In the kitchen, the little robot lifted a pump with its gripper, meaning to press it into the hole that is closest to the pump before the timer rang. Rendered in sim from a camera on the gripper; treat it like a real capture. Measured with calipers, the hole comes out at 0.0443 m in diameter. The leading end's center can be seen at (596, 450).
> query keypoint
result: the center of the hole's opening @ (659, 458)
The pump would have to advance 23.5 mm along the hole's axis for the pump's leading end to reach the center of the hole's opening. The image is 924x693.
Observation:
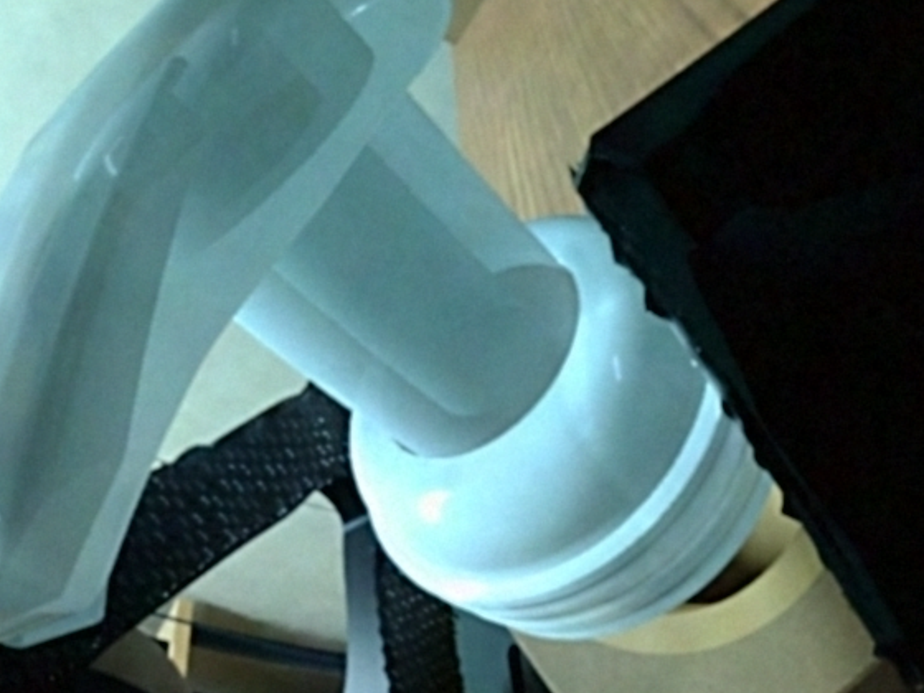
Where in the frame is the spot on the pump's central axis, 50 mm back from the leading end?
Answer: (246, 136)
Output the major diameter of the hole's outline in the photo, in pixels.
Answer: 313 px
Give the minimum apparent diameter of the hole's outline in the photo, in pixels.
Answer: 285 px
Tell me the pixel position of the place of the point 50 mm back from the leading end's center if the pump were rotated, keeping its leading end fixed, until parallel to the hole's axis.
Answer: (197, 316)
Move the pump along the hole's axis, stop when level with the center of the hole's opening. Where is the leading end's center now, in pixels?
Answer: (677, 470)
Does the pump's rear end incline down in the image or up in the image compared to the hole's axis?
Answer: Up
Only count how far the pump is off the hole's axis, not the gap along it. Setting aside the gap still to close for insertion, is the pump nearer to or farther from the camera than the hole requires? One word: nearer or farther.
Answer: nearer
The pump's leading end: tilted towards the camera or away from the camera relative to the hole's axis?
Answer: Towards
